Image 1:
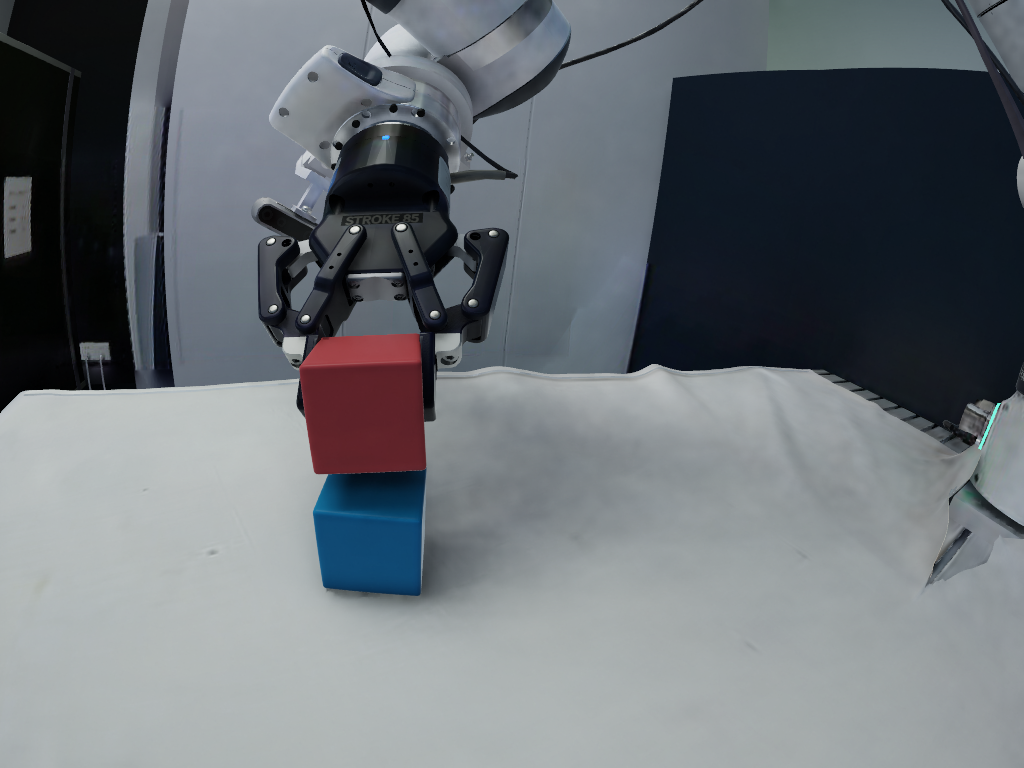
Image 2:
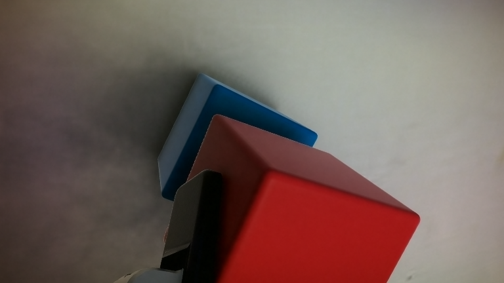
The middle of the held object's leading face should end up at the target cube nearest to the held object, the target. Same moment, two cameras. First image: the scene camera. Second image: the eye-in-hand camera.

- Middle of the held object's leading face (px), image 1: (373, 448)
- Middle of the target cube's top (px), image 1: (373, 485)
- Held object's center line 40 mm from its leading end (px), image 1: (366, 368)
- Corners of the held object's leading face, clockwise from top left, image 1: (330, 429), (423, 425), (426, 471), (313, 476)
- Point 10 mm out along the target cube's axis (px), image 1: (373, 467)
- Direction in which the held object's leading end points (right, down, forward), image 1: [-0.02, 0.94, 0.33]
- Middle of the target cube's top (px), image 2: (243, 165)
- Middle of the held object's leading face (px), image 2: (249, 194)
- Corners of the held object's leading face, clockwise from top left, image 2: (213, 111), (330, 153), (278, 261), (161, 239)
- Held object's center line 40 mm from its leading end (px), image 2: (296, 259)
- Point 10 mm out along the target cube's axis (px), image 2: (249, 174)
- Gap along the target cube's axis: 17.3 mm
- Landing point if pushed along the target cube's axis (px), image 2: (238, 177)
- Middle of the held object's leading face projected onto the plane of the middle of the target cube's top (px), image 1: (373, 479)

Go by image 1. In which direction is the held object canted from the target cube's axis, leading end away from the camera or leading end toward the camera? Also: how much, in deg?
Toward, 2°

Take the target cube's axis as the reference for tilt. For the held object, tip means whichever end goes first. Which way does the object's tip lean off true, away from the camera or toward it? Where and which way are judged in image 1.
Toward

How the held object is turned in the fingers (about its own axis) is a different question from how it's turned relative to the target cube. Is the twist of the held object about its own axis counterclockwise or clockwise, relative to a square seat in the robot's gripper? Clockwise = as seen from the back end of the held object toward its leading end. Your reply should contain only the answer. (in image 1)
Counterclockwise

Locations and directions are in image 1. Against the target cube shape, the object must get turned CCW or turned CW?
CW

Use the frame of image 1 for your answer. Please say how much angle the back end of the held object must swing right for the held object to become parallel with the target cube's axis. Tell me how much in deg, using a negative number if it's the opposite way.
5

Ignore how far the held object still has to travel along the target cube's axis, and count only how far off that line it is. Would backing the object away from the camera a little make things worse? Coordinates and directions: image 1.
Yes
